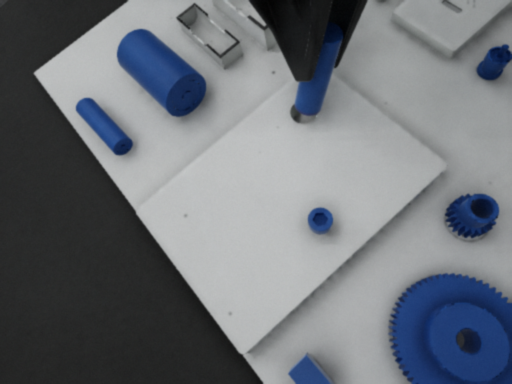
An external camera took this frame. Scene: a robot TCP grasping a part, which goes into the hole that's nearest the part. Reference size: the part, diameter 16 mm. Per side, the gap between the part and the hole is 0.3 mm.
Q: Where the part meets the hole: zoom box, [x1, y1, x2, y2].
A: [220, 10, 380, 170]
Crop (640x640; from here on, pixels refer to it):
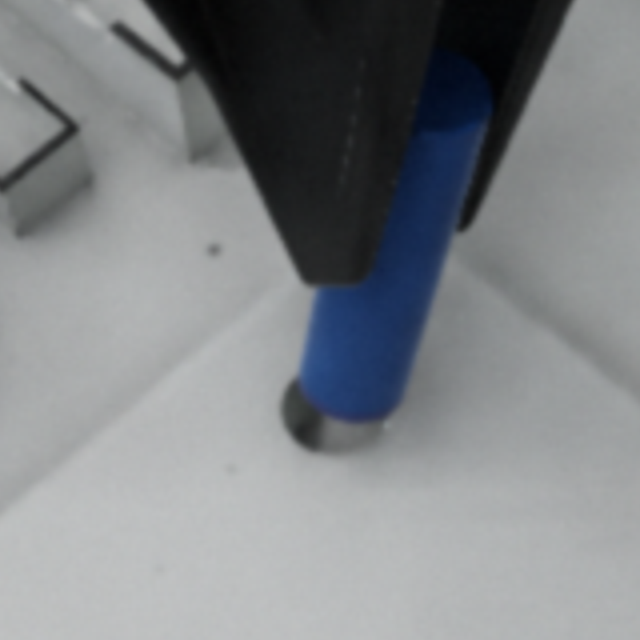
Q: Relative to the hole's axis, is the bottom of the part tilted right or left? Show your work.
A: Bottom at (351, 382)
30 mm back along its center line: (392, 221)
If it were straight, that would be at (345, 250)
The difference has a component of 48.7 px right
At about 8.02 px/mm, that's 48.7 / 8.02 = 6.1 mm
Its back end leans asin(6.1 / 30) = 12° that way, so its bottom points left
Answer: Left
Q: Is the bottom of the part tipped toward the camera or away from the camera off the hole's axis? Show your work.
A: Bottom at (351, 382)
30 mm back along its center line: (392, 221)
If it were straight, that would be at (345, 250)
The difference has a component of 29.2 px away from the camera
At about 6.54 px/mm, that's 29.2 / 6.54 = 4.5 mm
Its back end leans asin(4.5 / 30) = 9° that way, so its bottom points toward the camera
Answer: Toward
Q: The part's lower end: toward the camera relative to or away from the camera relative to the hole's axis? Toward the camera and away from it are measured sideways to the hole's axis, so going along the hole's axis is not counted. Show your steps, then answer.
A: Bottom at (351, 382), hole at (335, 405)
Gap along the axis ≈ 11.9 mm
Pushed straight in, it lands at (353, 425)
Its miss has a component of 21.0 px toward the camera
Scale that way ≈ 5.65 px/mm
Offset = 21.0 / 5.65 = 3.7 mm
Answer: Toward
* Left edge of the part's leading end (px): (297, 380)
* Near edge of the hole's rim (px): (338, 454)
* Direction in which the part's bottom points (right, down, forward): [-0.04, 0.47, 0.88]
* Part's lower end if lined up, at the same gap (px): (333, 362)
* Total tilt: 15 degrees
